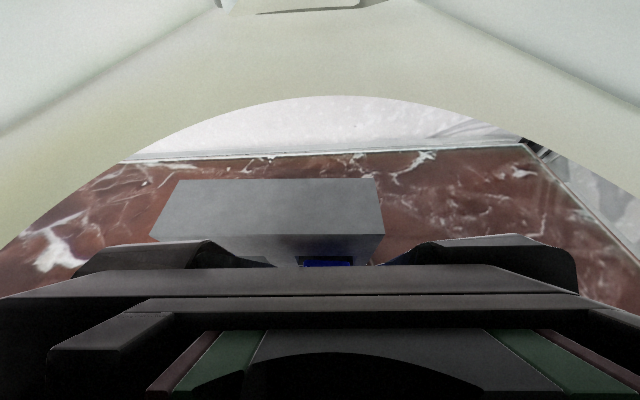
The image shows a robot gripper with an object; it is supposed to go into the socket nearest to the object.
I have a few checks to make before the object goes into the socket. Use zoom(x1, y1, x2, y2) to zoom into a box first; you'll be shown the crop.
zoom(280, 210, 390, 320)
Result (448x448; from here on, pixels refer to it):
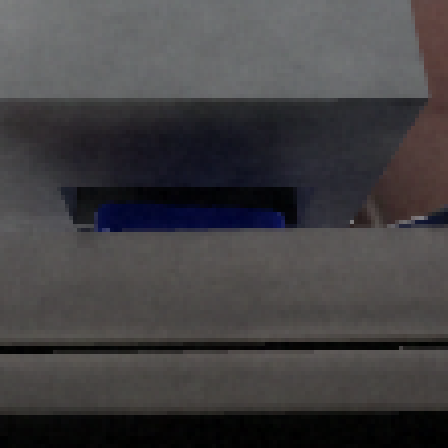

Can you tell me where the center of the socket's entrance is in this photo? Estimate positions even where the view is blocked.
(186,207)

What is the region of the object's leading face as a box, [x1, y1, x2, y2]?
[94, 200, 281, 228]

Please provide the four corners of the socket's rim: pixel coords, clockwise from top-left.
(58,187), (315,187), (298,225), (74,225)

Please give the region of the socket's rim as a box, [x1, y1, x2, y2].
[58, 187, 315, 225]

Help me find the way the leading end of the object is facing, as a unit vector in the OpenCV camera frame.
[0.00, -0.82, 0.57]

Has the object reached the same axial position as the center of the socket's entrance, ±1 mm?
yes

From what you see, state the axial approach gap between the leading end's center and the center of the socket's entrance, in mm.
1 mm

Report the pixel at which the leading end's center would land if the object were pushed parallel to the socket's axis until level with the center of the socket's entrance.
(188,211)

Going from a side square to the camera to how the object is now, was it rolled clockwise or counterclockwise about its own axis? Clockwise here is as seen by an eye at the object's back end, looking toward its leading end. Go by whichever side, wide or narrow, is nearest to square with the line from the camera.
clockwise

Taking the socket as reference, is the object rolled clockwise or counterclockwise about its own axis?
clockwise
